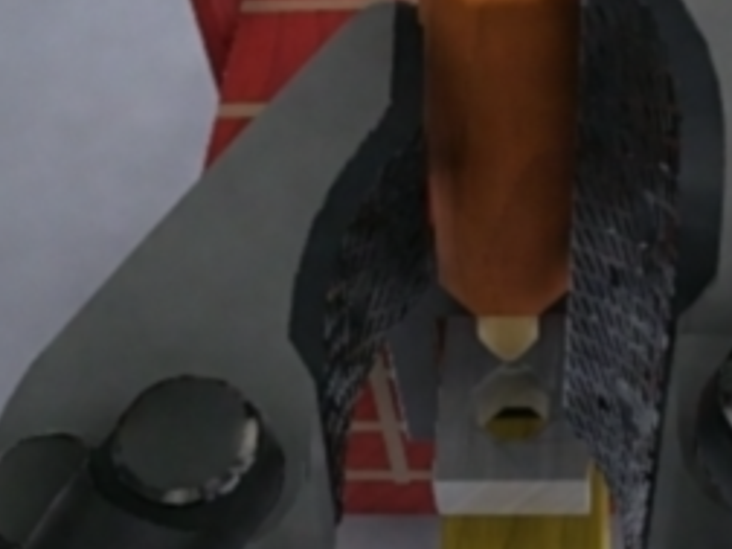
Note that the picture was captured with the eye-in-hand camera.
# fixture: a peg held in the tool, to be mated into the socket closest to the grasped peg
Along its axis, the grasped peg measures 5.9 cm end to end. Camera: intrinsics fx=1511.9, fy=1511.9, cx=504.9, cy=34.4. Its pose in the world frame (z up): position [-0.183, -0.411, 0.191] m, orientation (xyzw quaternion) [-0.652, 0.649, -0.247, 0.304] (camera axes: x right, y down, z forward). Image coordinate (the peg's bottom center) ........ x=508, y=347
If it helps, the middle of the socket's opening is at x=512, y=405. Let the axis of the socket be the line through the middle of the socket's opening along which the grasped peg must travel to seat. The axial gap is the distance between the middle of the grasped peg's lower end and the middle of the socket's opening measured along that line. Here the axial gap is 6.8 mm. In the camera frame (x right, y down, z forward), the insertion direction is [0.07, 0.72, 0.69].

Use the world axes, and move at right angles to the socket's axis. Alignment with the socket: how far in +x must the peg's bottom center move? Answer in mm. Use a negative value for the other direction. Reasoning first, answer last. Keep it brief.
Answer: Move right ≈ -0.4 mm, along [0.14, -0.99, 0.00]
Move away from the camera ≈ -2.8 mm, along [0.99, 0.14, 0.00]
x: -0.4 × 0.14 + -2.8 × 0.99 = -2.8 mm
So: -2.8

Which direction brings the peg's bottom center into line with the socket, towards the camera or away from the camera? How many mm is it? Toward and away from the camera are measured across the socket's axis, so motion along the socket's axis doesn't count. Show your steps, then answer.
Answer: Bottom at x=508, y=347, socket at x=512, y=405
Gap along the axis ≈ 6.8 mm
Pushed straight in, it lands at x=513, y=383
Its miss has a component of 22.2 px away from the camera
Scale that way ≈ 8.03 px/mm
Offset = 22.2 / 8.03 = 2.8 mm
So: Towards, 2.8 mm

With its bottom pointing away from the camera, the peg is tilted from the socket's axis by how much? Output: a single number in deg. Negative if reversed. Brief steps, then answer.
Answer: If it were straight, the peg would be seen about 34° from end-on
It's seen about 31° from end-on
Its rear end leans 34 - 31 = 3° towards the camera, so its bottom points away from the camera
So: +3

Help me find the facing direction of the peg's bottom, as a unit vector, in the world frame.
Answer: [0.05, 0.06, -1.00]

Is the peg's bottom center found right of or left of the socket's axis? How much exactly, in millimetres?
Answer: Right, 0.4 mm

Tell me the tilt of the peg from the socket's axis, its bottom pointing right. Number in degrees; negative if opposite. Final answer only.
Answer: -3

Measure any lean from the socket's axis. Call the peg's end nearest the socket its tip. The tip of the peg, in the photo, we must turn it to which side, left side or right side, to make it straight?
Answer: right

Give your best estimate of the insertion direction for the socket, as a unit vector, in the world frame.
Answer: [0.00, 0.00, -1.00]

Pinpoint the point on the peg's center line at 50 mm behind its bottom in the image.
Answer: x=503, y=19

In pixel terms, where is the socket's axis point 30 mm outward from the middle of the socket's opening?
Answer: x=490, y=229

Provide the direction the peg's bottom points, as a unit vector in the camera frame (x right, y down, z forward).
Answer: [0.01, 0.68, 0.73]
